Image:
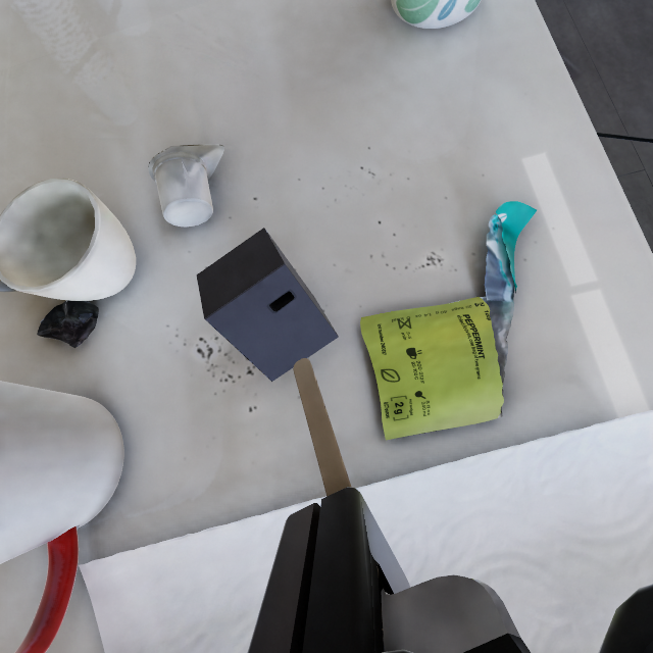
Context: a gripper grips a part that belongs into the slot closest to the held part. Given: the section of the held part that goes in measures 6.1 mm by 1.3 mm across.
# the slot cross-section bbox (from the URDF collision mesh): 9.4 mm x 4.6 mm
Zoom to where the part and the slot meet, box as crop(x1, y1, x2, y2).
crop(210, 270, 400, 460)
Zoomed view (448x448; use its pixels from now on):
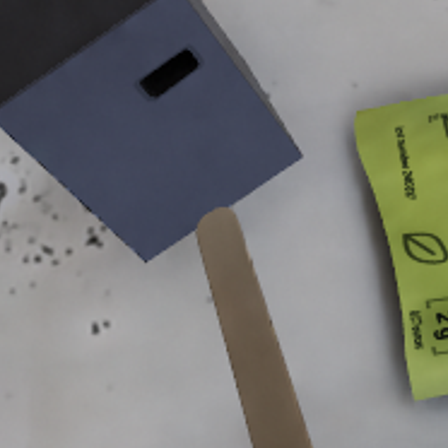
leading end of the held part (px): (213, 214)
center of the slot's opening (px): (170, 74)
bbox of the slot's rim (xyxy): [140, 49, 198, 97]
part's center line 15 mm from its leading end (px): (237, 298)
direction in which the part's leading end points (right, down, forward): [-0.24, -0.58, 0.78]
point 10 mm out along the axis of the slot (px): (187, 109)
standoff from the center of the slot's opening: 32.7 mm
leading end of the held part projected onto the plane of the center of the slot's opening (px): (152, 79)
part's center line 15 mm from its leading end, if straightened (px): (250, 296)
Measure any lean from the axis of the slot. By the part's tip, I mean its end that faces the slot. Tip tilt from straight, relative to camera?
2° away from the camera.
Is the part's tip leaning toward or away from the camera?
It's leaning away from the camera.
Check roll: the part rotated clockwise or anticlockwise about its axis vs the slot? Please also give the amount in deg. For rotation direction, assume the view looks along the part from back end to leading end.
0 deg
